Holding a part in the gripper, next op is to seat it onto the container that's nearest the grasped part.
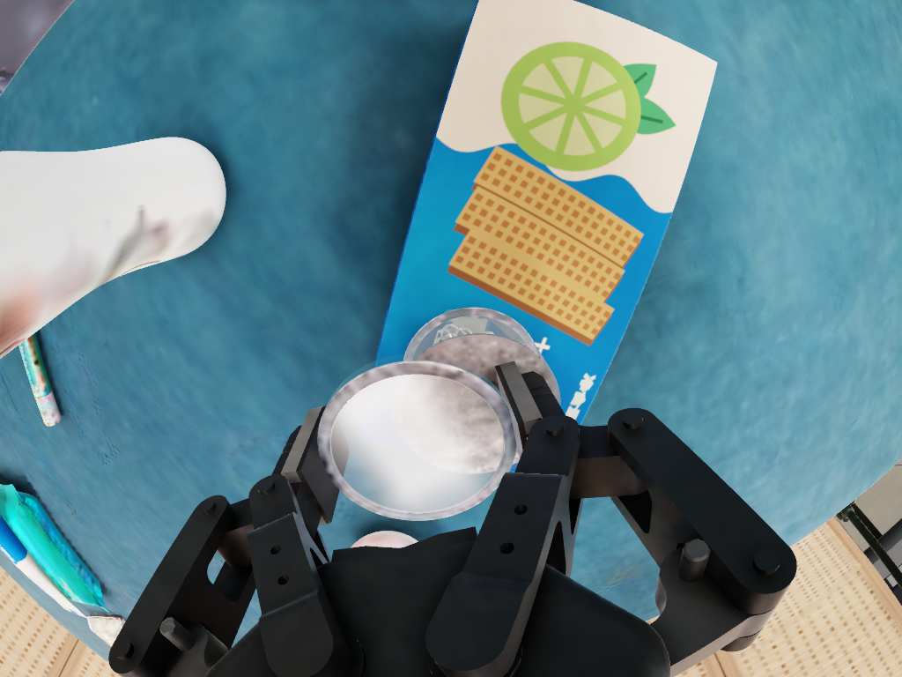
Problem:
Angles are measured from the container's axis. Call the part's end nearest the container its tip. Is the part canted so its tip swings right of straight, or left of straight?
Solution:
Left

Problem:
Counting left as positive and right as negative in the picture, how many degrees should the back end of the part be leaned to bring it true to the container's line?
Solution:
3°

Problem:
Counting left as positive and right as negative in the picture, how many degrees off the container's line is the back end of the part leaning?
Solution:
-3°

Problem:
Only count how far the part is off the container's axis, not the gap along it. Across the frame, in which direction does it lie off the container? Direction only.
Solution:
left
